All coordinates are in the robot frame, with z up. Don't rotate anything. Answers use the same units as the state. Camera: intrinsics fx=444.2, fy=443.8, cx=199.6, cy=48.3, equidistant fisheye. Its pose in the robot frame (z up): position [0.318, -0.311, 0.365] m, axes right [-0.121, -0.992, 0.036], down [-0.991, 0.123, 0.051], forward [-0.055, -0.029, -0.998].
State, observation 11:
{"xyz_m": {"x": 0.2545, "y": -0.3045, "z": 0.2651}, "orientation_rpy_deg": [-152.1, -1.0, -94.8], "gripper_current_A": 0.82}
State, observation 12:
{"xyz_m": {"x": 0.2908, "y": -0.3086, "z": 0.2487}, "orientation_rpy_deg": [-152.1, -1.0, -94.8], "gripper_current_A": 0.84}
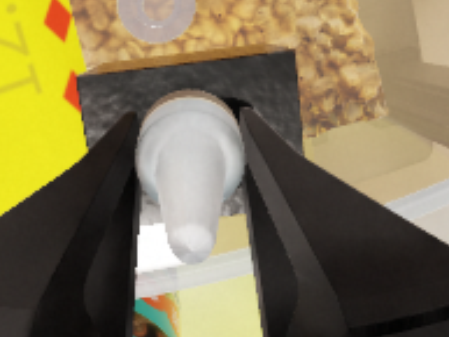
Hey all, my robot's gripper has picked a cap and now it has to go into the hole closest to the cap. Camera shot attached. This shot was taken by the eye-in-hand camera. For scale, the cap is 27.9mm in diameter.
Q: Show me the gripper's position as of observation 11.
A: {"x": 0.2545, "y": -0.3045, "z": 0.2651}
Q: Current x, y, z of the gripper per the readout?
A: {"x": 0.2908, "y": -0.3086, "z": 0.2487}
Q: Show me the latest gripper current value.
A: 0.84 A
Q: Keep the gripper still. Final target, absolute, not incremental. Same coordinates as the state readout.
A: {"x": 0.2908, "y": -0.3086, "z": 0.2487}
